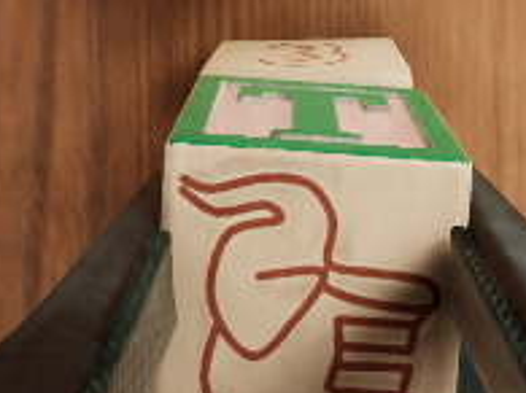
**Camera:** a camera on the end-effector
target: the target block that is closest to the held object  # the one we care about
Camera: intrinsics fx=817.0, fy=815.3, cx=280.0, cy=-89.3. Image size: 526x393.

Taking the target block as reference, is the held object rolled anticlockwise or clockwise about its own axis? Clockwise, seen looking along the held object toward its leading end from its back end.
clockwise
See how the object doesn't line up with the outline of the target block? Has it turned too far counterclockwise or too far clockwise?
clockwise
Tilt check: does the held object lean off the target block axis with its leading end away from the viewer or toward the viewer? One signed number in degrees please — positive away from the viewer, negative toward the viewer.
-1
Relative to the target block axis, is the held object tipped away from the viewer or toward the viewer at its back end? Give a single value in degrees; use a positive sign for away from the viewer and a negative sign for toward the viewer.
1
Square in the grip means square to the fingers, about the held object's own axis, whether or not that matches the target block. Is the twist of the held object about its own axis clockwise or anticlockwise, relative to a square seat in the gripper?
clockwise
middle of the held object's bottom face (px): [304, 193]
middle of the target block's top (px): [306, 179]
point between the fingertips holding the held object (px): [305, 206]
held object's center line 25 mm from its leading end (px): [307, 284]
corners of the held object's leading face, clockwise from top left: [199, 72], [424, 88], [408, 314], [184, 298]
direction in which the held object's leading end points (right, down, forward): [0.01, -0.02, 1.00]
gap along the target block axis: 6 mm
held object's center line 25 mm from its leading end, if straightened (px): [302, 279]
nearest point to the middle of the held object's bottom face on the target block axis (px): [306, 194]
